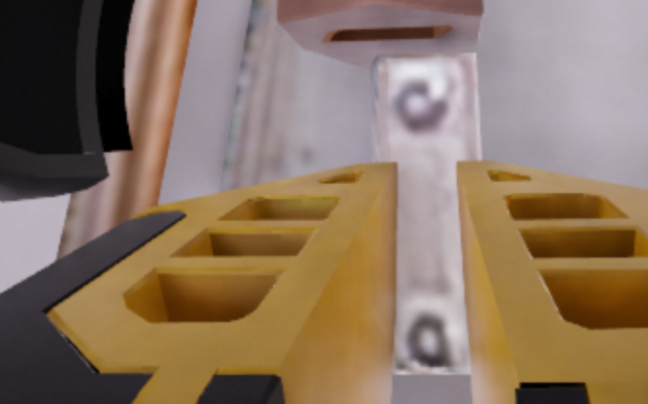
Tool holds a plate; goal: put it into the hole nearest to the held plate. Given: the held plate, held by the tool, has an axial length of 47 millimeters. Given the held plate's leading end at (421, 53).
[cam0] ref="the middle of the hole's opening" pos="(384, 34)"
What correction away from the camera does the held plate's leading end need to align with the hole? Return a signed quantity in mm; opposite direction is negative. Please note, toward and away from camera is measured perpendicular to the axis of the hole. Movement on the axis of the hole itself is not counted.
-0.3
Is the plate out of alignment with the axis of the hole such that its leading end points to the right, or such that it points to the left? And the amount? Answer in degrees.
0.7° left
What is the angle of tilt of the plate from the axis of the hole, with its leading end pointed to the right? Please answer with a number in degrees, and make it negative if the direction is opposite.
-0.7
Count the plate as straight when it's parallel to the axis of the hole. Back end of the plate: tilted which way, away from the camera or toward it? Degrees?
Away from the camera, 6.3°
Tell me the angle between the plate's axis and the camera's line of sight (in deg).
84.2
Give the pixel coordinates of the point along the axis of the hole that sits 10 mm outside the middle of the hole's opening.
(385, 98)
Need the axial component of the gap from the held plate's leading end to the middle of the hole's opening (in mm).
3.1
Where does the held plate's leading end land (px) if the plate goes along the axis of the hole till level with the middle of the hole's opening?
(421, 34)
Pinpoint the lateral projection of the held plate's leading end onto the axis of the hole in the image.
(385, 53)
